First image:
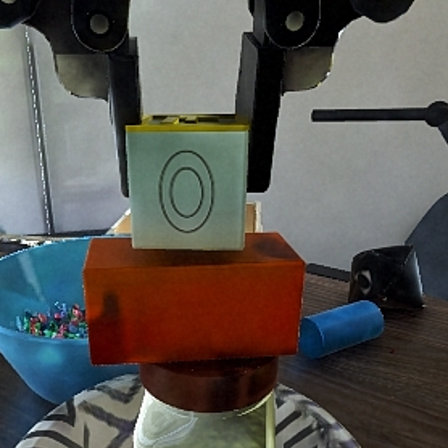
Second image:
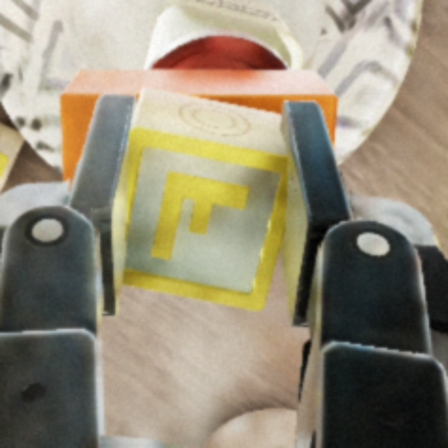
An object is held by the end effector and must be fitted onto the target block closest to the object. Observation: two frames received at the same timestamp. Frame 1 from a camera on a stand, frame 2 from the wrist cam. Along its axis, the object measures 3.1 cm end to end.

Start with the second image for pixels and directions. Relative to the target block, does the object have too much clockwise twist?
Yes.
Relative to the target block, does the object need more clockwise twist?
No.
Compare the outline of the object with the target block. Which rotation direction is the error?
Clockwise
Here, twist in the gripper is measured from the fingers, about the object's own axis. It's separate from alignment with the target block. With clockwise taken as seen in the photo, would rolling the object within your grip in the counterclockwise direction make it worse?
No
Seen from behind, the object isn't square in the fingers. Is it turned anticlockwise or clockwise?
clockwise
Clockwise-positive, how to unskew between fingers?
-10°
